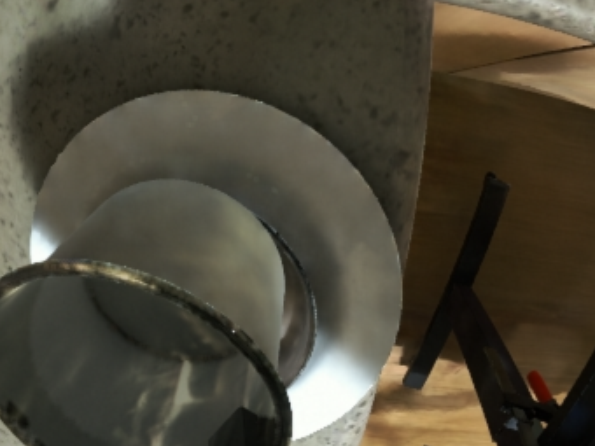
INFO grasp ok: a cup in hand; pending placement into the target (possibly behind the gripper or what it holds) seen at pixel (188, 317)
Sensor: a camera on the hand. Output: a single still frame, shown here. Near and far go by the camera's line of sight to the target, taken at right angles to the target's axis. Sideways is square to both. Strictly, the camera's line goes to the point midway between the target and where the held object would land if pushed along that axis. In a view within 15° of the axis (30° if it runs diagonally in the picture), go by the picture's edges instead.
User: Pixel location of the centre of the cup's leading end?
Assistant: (178, 279)
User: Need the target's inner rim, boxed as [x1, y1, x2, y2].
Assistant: [83, 196, 311, 410]
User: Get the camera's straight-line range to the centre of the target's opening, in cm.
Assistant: 22.1 cm
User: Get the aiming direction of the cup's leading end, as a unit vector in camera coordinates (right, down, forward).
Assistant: [0.12, -0.48, 0.87]
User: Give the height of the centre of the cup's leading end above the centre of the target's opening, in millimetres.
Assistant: 25 mm
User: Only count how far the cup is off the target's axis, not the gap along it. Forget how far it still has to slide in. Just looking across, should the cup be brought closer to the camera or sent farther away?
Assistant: farther away
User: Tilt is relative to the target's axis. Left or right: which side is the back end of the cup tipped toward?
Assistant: Right
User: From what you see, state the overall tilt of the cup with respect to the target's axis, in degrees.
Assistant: 9°
